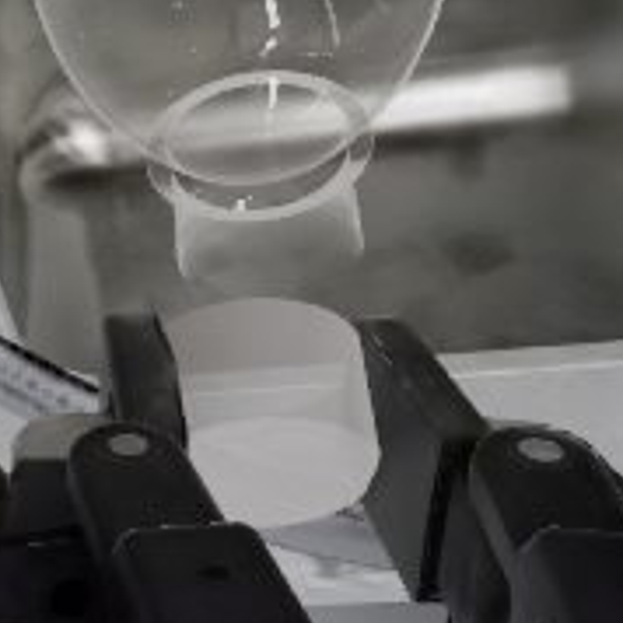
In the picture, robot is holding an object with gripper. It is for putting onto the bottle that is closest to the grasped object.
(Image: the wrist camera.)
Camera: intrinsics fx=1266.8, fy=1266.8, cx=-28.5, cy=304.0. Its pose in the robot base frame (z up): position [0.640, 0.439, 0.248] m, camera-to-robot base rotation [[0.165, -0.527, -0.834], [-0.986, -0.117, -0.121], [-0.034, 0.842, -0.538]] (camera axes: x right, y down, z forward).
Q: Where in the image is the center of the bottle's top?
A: (258, 158)

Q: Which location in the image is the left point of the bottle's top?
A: (146, 172)

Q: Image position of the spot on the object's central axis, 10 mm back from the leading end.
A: (256, 426)

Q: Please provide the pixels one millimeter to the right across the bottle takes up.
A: 6.9

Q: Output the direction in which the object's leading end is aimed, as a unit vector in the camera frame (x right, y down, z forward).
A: [0.03, -0.81, 0.58]

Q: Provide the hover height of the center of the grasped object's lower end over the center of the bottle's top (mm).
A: 34.5

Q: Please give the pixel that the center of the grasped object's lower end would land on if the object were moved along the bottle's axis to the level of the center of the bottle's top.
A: (229, 162)

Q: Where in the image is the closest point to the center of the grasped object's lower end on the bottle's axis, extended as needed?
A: (281, 358)

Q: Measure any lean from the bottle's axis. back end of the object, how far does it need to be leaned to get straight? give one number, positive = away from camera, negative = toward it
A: +3°

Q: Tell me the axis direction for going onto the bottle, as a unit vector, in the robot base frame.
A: [0.00, 0.00, -1.00]

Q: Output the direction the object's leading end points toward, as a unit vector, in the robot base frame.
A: [-0.05, -0.01, -1.00]

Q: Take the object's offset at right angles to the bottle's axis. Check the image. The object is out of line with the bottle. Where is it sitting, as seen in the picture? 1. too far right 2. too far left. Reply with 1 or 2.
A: 2

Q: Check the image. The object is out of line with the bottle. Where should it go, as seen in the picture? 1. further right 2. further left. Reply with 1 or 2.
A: 1

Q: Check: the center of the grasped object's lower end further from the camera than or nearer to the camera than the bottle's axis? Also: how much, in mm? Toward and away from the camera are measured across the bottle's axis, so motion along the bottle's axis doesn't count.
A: 0.3 mm further

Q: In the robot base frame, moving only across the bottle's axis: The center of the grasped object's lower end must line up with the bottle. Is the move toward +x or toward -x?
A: +x

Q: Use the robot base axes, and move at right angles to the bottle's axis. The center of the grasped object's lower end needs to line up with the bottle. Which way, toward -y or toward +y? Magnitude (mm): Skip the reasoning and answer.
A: 3.8 mm -y

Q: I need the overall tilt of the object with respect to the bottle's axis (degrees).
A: 3
